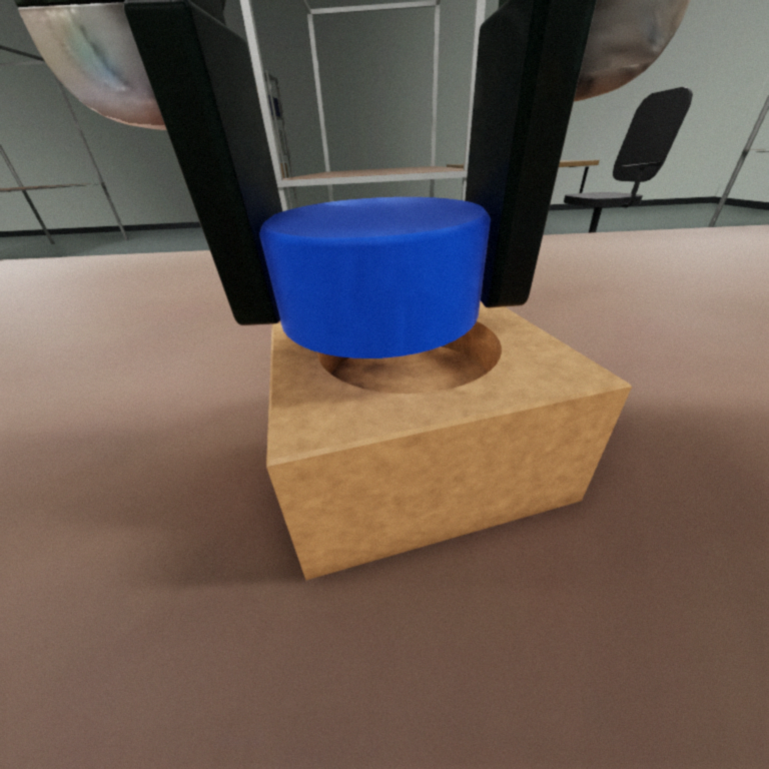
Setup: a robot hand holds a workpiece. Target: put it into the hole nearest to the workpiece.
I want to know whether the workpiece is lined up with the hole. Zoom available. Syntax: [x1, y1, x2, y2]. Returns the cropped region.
[220, 90, 660, 530]
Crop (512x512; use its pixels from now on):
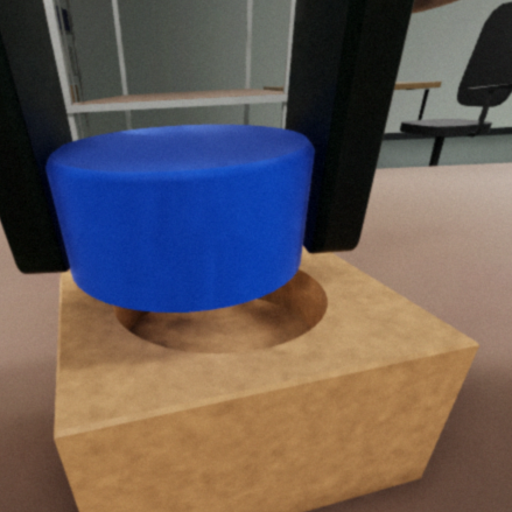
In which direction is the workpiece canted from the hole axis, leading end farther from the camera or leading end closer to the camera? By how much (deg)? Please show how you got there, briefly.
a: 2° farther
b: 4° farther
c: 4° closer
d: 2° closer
Leading end at (185, 253)
10 mm back along its center line: (181, 192)
If it were straight, that would be at (181, 192)
The difference has a component of 0.6 px closer to the camera
At about 1.52 px/mm, that's 0.6 / 1.52 = 0.4 mm
Its top leans asin(0.4 / 10) = 2° that way, so its leading end points farther from the camera
So: a
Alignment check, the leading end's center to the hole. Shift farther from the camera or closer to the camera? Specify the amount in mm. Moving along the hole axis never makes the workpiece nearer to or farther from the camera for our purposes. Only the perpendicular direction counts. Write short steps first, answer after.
Leading end at (185, 253), hole at (218, 293)
Gap along the axis ≈ 8.6 mm
Pushed straight in, it lands at (187, 299)
Its miss has a component of 5.0 px closer to the camera
Scale that way ≈ 2.48 px/mm
Offset = 5.0 / 2.48 = 2.0 mm
So: Farther, 2.0 mm
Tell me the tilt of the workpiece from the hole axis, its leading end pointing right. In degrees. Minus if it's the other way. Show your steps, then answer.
Leading end at (185, 253)
10 mm back along its center line: (181, 192)
If it were straight, that would be at (181, 192)
The difference has a component of 0.1 px left
At about 6.45 px/mm, that's 0.1 / 6.45 = 0.0 mm
Its top leans asin(0.0 / 10) = 0° that way
So: 0
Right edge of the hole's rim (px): (323, 289)
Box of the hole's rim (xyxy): [113, 254, 327, 352]
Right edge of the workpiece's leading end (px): (298, 249)
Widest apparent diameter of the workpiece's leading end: 229 px
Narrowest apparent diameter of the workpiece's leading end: 95 px
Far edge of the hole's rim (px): (214, 254)
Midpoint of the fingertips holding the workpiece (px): (184, 241)
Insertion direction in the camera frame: [0.05, 0.83, 0.55]
